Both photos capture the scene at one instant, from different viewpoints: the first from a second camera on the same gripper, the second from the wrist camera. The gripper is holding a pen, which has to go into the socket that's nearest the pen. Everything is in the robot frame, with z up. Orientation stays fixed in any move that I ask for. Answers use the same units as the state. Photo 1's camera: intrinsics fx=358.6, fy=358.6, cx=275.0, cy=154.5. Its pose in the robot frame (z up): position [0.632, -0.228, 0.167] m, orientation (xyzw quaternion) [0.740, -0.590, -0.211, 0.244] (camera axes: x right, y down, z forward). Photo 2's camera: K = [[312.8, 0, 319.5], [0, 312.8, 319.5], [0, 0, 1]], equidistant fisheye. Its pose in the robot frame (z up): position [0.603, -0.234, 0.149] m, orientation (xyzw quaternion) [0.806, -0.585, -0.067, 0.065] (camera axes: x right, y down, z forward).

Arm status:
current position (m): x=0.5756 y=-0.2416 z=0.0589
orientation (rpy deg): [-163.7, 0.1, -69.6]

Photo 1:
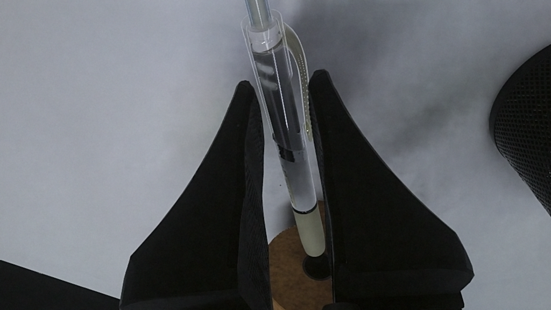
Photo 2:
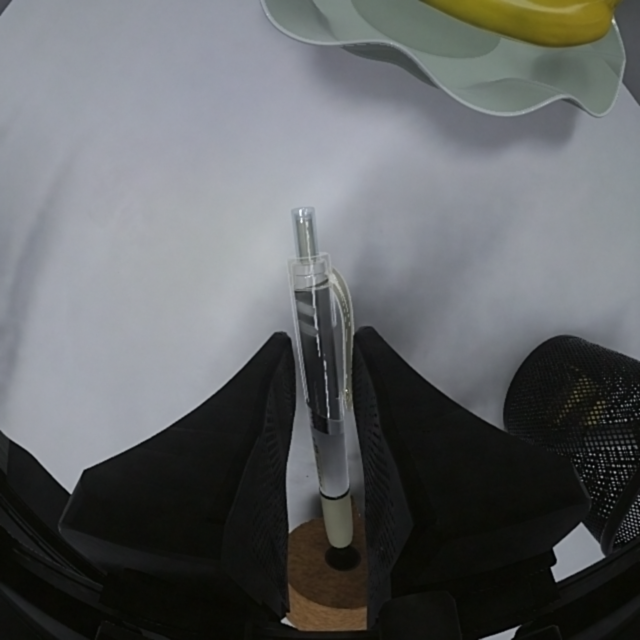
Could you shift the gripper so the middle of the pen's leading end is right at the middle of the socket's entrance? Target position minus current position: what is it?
x=-0.0010 y=-0.0007 z=0.0028
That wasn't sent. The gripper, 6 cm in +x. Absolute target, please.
x=0.6356 y=-0.2416 z=0.0589
